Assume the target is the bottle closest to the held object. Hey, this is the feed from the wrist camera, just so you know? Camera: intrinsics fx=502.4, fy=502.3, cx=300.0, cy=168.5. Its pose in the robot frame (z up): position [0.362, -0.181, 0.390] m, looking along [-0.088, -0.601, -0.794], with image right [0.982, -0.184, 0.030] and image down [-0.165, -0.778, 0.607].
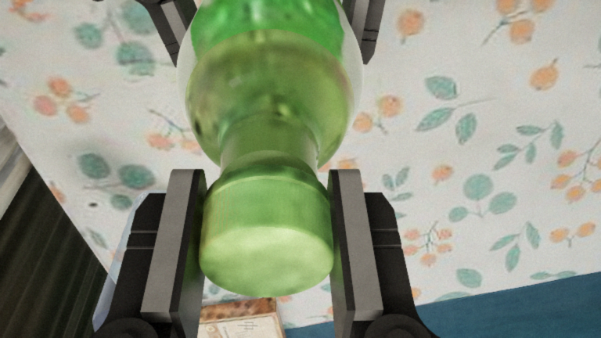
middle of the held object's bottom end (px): (267, 206)
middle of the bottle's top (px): (268, 191)
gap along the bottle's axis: 5.1 mm
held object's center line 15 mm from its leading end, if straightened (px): (266, 252)
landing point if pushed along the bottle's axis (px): (268, 192)
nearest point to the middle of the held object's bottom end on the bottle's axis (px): (268, 205)

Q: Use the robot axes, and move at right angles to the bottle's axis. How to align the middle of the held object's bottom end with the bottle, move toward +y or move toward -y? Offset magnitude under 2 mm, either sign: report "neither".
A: neither

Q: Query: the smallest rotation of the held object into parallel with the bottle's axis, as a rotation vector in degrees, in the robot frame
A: [-10, 2, 0]

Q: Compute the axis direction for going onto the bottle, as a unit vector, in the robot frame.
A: [0.00, 0.00, -1.00]

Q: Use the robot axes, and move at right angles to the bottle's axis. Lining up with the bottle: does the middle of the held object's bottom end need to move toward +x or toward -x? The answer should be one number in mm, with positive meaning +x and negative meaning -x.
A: 0.2

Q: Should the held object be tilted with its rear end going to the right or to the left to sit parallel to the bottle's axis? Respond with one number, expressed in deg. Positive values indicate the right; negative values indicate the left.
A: -1

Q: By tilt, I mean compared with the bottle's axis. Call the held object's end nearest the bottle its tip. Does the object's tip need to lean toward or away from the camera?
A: It needs to lean away from the camera.

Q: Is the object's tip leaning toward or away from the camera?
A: It's leaning toward the camera.

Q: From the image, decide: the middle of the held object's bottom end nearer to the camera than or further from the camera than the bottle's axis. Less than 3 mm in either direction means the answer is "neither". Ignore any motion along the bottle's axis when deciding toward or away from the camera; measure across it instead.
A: neither

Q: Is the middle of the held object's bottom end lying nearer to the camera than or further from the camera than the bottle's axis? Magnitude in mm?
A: further, 0.3 mm
